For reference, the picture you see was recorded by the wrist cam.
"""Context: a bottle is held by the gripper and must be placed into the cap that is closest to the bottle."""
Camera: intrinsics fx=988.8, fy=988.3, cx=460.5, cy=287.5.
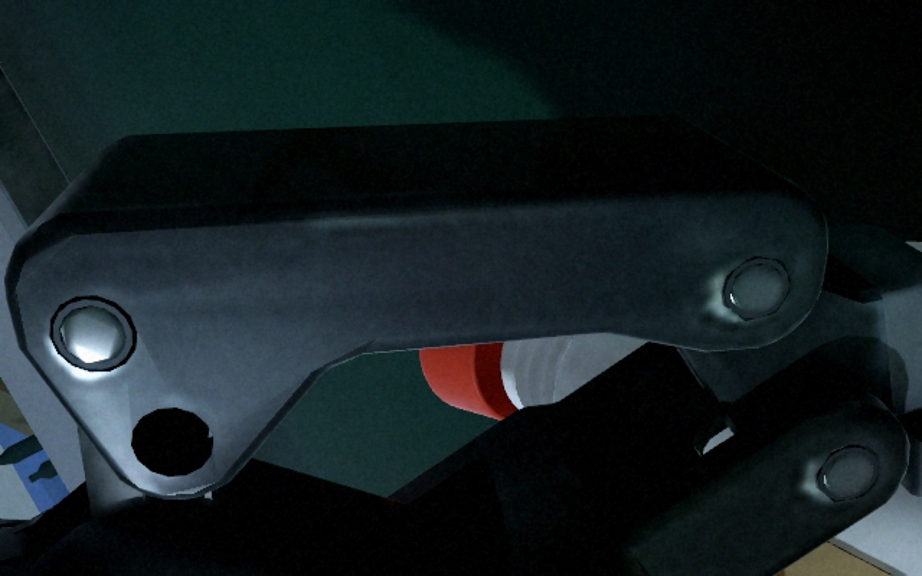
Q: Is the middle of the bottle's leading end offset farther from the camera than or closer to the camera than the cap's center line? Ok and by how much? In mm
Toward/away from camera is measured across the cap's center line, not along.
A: 9.3 mm closer

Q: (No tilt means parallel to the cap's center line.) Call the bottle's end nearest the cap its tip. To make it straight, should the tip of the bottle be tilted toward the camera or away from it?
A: The tip should be tilted 3.6° toward the camera.

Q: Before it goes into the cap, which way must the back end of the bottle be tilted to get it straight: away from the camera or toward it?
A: The back end must be tilted 3.6° away from the camera.

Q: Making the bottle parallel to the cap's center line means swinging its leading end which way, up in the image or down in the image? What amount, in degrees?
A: 8.2° down

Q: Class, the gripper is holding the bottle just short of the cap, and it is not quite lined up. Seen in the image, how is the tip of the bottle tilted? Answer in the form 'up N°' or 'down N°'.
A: up 8.2°

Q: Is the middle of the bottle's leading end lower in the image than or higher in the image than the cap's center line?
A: Higher
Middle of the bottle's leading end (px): [547, 351]
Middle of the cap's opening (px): [525, 352]
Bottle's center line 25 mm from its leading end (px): [642, 390]
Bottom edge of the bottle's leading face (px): [530, 411]
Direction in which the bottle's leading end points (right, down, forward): [-0.56, -0.21, 0.80]
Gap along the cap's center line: 15.3 mm
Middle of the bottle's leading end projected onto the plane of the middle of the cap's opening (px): [493, 340]
